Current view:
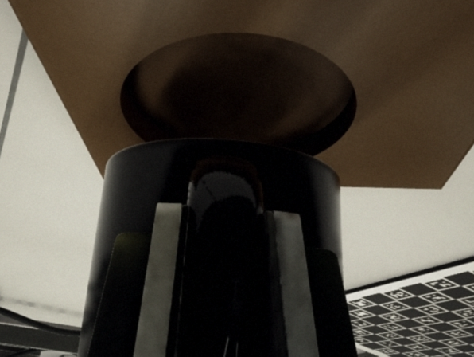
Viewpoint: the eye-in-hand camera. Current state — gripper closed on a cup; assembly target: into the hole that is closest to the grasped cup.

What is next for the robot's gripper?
Tilt the cup's tail end 12° towards the camera, pivoting on its leading end. Shift the cup 4 mm right and 11 mm towards the camera. Then guide it straight in.
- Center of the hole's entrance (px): (236, 114)
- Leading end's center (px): (221, 176)
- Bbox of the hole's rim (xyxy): [120, 32, 356, 170]
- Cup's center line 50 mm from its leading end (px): (212, 326)
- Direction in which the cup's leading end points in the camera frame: [0.07, -0.93, 0.36]
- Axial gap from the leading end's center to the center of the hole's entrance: 19 mm
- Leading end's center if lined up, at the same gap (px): (234, 161)
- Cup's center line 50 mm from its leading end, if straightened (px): (214, 322)
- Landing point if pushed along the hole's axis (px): (224, 131)
